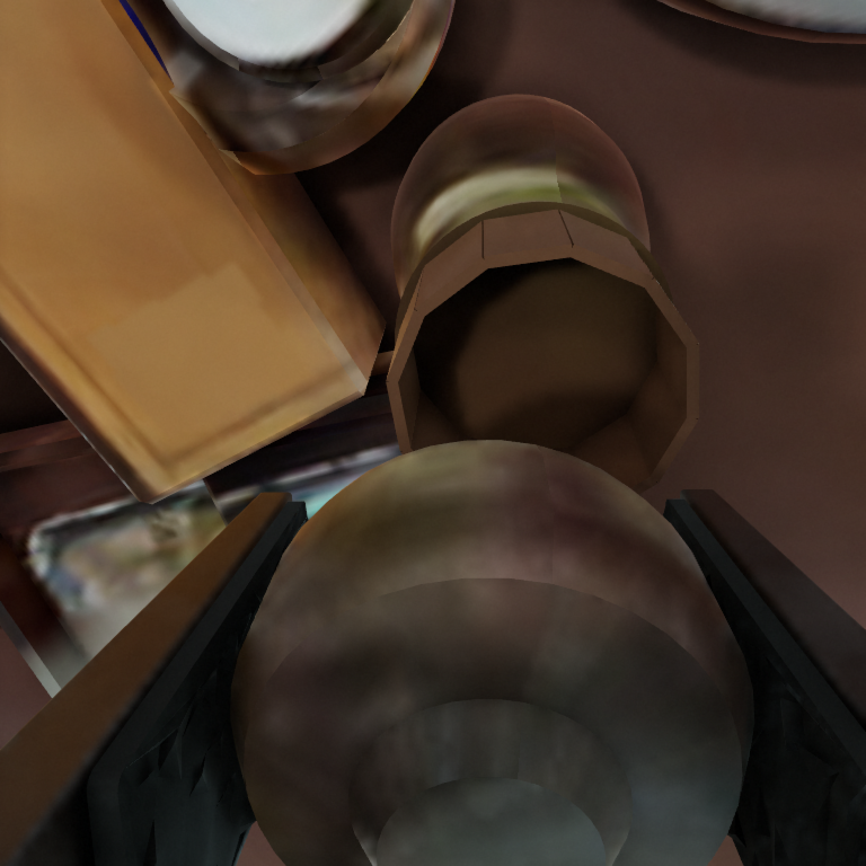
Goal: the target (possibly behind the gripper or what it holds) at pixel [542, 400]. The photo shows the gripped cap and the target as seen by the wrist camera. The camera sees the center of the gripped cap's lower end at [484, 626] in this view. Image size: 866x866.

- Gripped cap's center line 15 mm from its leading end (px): [487, 739]
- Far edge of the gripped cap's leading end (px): [500, 781]
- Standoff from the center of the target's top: 23.2 mm
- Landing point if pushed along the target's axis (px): [484, 498]

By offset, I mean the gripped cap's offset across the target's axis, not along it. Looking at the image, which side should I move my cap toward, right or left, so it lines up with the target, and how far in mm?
Right, 7.9 mm

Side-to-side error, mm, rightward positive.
-7.9 mm

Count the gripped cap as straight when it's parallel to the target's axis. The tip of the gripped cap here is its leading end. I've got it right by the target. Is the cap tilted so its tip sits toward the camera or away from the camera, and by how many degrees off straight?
Tip away from the camera, 6°

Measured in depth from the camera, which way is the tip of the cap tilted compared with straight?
Away from the camera

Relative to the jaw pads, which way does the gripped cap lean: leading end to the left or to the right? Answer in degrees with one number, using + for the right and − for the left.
0

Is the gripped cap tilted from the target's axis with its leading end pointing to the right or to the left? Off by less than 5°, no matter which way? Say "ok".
ok

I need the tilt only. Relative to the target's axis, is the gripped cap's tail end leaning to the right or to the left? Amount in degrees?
1° right

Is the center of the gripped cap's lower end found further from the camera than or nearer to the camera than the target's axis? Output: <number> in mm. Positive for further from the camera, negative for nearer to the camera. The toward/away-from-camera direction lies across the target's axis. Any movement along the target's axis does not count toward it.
+13.2
